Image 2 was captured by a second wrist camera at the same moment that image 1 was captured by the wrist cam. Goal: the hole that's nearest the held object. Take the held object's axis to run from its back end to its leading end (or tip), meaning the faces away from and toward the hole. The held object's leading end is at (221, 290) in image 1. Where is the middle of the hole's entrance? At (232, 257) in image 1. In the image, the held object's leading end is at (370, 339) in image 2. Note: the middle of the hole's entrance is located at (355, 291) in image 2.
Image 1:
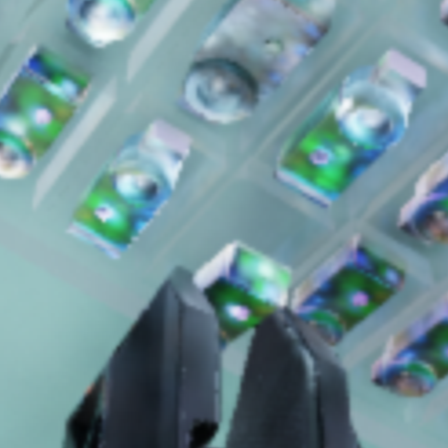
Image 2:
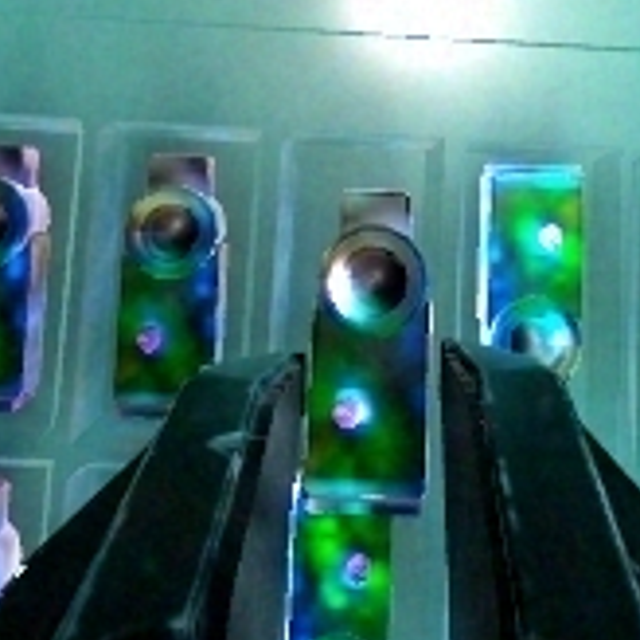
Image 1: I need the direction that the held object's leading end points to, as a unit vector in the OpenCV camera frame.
[0.15, -0.71, 0.68]
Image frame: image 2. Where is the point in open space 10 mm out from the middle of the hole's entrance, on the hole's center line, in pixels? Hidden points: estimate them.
(357, 302)
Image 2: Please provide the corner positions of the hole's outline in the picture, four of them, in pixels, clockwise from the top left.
(282, 128), (445, 137), (431, 461), (261, 454)
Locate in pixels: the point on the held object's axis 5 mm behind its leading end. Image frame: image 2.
(370, 342)
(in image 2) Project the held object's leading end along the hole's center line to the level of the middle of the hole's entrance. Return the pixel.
(367, 322)
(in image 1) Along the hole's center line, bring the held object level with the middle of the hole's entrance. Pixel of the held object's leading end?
(235, 244)
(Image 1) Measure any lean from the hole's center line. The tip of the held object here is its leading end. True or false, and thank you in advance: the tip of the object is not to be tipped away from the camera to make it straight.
False
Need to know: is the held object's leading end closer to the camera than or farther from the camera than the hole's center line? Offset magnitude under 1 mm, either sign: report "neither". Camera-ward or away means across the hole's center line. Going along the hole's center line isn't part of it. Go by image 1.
closer
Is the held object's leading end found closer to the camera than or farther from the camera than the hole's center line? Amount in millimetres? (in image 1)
4.1 mm closer
